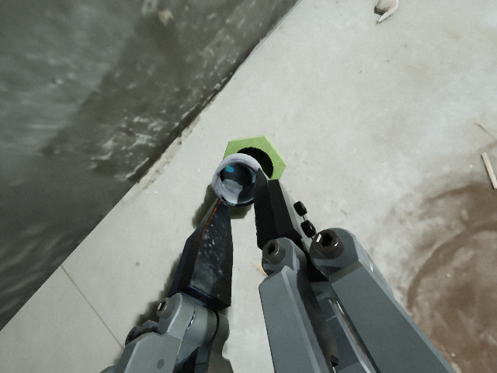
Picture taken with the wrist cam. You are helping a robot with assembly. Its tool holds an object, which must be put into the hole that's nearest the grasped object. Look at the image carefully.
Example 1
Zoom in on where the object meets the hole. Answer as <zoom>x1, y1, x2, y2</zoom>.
<zoom>180, 130, 290, 240</zoom>
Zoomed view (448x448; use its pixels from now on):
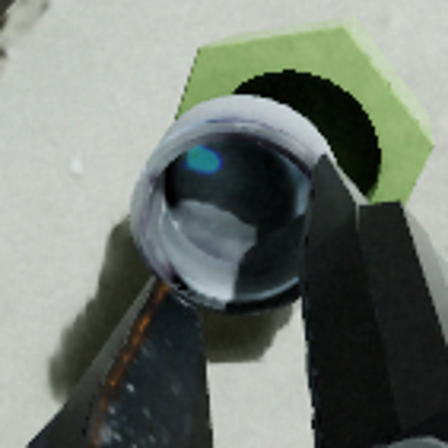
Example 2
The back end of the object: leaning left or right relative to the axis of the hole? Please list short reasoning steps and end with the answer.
Leading end at (245, 185)
10 mm back along its center line: (237, 211)
If it were straight, that would be at (232, 203)
The difference has a component of 5.0 px right
At about 6.77 px/mm, that's 5.0 / 6.77 = 0.7 mm
Its back end leans asin(0.7 / 10) = 4° that way, so its leading end points left
Answer: right
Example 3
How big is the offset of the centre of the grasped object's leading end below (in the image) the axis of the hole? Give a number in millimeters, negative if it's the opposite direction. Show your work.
Leading end at (245, 185), hole at (289, 162)
Gap along the axis ≈ 10.8 mm
Pushed straight in, it lands at (257, 169)
Its miss has a component of 8.0 px toward the bottom of the picture
Scale that way ≈ 5.7 px/mm
Offset = 8.0 / 5.7 = 1.4 mm
Answer: 1.4
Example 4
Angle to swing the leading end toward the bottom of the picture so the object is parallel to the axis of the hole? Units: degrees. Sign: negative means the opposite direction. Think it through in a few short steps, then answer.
Leading end at (245, 185)
10 mm back along its center line: (237, 211)
If it were straight, that would be at (232, 203)
The difference has a component of 7.4 px toward the bottom of the picture
At about 6.54 px/mm, that's 7.4 / 6.54 = 1.1 mm
Its back end leans asin(1.1 / 10) = 6° that way, so its leading end points toward the top of the picture
Answer: 6
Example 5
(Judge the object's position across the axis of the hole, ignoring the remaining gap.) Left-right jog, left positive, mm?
-5.6 mm
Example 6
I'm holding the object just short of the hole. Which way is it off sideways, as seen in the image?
Left.
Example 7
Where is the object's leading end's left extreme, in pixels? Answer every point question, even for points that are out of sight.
(151, 184)
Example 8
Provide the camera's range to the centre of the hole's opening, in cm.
12.9 cm
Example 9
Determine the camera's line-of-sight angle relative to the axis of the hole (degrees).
16
